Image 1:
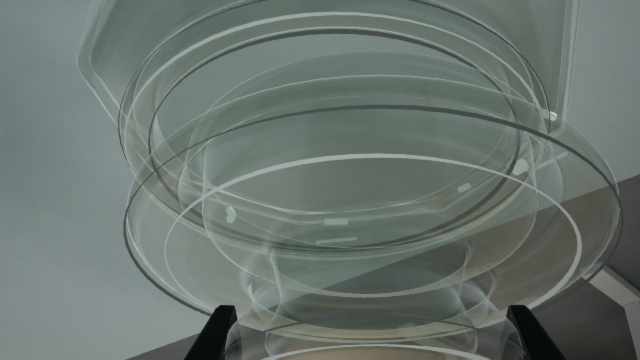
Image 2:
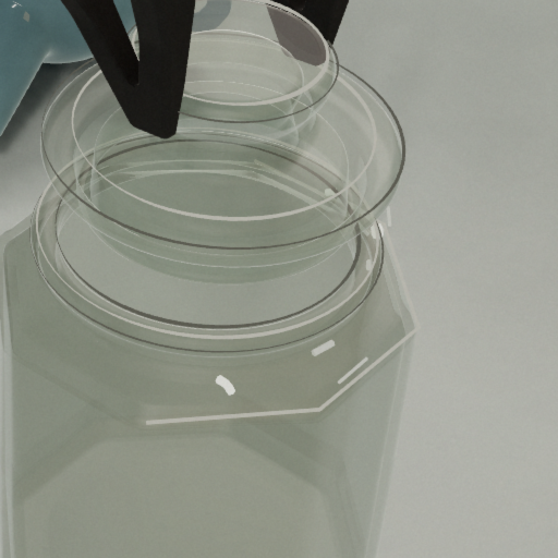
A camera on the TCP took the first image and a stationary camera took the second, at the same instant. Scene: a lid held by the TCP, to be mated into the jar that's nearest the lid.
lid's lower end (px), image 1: (366, 169)
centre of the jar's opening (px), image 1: (331, 163)
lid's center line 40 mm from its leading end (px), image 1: (370, 347)
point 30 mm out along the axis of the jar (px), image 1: (333, 284)
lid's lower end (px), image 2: (218, 197)
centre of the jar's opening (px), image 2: (206, 227)
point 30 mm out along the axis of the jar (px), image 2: (214, 136)
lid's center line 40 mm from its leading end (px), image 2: (229, 75)
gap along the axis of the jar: 4.6 mm
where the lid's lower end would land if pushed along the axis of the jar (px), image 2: (217, 210)
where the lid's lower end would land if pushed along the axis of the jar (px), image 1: (365, 152)
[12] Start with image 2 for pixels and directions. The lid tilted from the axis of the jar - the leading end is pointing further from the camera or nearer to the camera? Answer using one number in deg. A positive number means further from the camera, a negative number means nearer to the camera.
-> 1
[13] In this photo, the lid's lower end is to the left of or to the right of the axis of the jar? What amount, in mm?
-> right, 2.5 mm
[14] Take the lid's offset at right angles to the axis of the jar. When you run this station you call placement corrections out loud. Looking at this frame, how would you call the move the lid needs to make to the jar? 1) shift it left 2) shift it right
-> 1
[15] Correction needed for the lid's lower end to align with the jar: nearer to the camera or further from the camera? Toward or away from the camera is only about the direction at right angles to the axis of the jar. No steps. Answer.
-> nearer
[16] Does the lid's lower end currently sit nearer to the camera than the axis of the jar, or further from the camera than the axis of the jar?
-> further
